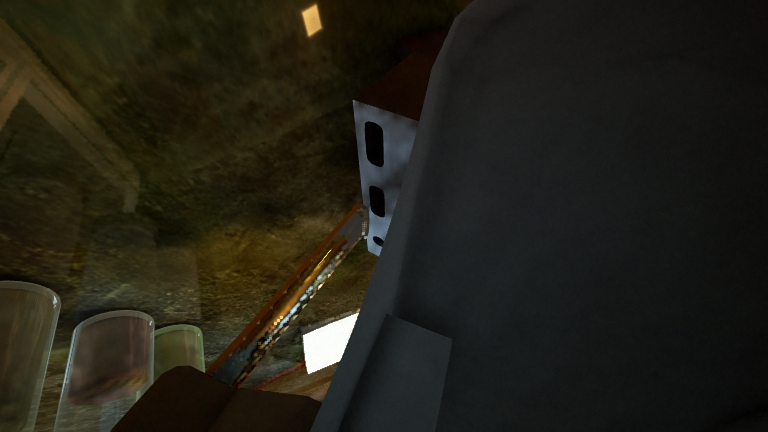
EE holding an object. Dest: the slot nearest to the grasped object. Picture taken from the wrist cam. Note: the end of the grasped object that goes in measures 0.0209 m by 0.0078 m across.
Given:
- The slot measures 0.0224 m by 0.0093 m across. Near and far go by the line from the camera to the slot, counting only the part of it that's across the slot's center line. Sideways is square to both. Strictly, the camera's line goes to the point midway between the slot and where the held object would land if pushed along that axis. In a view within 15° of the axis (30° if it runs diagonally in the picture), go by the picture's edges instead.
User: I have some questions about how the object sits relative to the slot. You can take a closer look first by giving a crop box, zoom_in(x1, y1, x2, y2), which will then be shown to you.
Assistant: zoom_in(250, 150, 450, 350)
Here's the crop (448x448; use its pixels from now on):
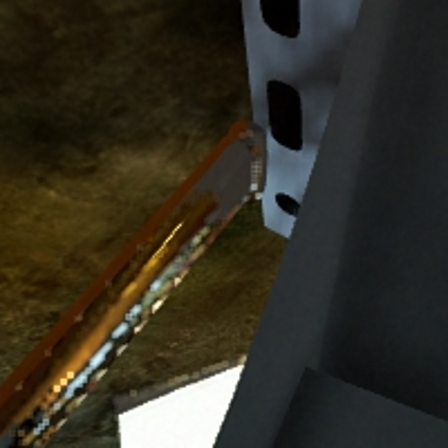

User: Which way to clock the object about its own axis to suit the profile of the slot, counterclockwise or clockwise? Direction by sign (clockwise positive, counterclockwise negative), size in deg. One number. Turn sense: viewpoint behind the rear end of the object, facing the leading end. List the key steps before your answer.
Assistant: Across its leading end, its midline runs from (239, 147) to (270, 157)
Matched to the slot, that would run from (239, 146) to (270, 158)
So it's rolled about 2° counterclockwise
Final answer: 2

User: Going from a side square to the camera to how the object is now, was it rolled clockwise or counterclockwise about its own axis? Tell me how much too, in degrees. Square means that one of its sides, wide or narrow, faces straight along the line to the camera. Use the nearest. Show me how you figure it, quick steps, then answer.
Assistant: Across its leading end, its midline runs from (239, 147) to (270, 157)
Square to the camera, that would run from (241, 141) to (268, 163)
So it's rolled about 30° counterclockwise
Final answer: counterclockwise, 30°

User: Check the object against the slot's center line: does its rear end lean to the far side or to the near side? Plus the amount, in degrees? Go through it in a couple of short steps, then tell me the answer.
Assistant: If it were straight, the object would be seen about 61° from end-on
It's seen about 47° from end-on
Its rear end leans 61 - 47 = 14° to the near side, so its leading end points to the far side
Final answer: near side, 14°

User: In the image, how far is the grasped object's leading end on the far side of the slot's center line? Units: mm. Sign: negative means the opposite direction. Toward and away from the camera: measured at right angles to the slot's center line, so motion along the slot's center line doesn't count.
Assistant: -0.3

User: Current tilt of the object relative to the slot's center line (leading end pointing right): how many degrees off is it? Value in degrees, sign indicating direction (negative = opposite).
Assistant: 0
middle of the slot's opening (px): (284, 116)
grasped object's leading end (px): (254, 152)
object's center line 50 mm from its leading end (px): (111, 320)
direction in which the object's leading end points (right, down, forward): [0.43, -0.55, 0.72]
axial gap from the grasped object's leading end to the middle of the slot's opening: 12.5 mm
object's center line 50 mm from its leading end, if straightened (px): (96, 336)
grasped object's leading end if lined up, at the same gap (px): (253, 152)
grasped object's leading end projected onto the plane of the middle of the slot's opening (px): (285, 116)
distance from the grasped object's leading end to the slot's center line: 0.3 mm
